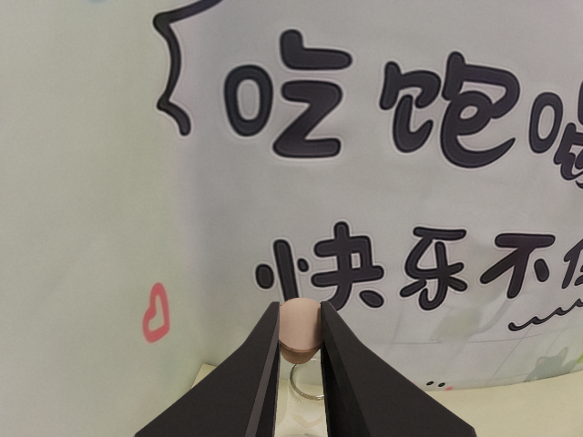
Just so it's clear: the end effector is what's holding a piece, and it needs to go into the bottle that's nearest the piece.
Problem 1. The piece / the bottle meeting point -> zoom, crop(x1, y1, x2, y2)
crop(210, 230, 410, 430)
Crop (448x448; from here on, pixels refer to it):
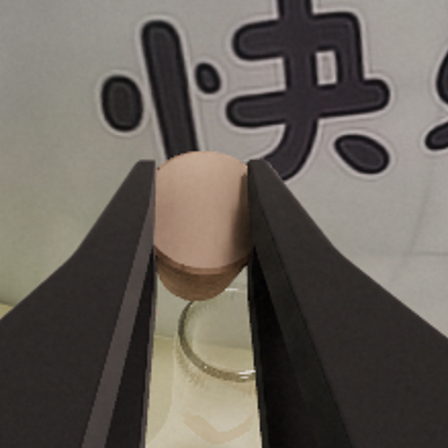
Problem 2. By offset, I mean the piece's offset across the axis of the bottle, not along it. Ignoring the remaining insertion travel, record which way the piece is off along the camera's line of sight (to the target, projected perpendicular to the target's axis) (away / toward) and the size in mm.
Away, 3.3 mm
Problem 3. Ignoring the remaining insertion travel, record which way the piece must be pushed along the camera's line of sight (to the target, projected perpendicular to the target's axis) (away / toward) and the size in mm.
Toward, 3.3 mm
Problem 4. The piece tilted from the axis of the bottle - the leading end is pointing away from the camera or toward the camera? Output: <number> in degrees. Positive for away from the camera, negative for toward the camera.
+18.7
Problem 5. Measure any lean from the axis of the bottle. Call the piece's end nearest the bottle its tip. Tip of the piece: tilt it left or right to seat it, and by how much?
Right by 2.6°
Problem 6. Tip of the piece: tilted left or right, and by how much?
Left by 2.6°
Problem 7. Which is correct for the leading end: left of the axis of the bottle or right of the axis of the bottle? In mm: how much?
Left, 11.3 mm
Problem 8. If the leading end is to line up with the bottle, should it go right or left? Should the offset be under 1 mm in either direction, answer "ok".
Right
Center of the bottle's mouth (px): [238, 327]
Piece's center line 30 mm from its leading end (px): [204, 215]
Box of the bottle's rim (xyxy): [190, 289, 285, 368]
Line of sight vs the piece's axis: 16.8°
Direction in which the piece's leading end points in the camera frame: [-0.03, 0.68, 0.74]
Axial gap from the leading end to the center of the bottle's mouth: 18.8 mm
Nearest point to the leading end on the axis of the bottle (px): [247, 283]
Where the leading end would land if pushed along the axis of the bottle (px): [192, 309]
